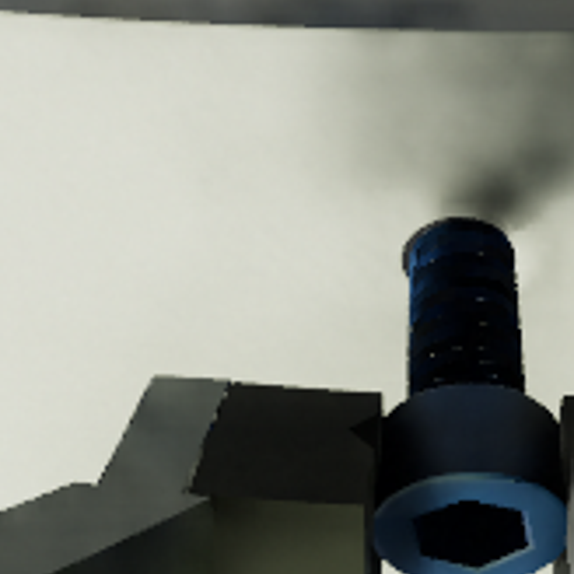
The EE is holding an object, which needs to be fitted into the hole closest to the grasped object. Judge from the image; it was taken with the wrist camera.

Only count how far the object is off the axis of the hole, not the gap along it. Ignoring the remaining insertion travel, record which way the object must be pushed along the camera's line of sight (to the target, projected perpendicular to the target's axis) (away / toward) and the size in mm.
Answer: Away, 4 mm

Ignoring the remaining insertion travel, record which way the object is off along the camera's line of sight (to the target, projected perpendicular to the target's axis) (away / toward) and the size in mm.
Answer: Toward, 4 mm
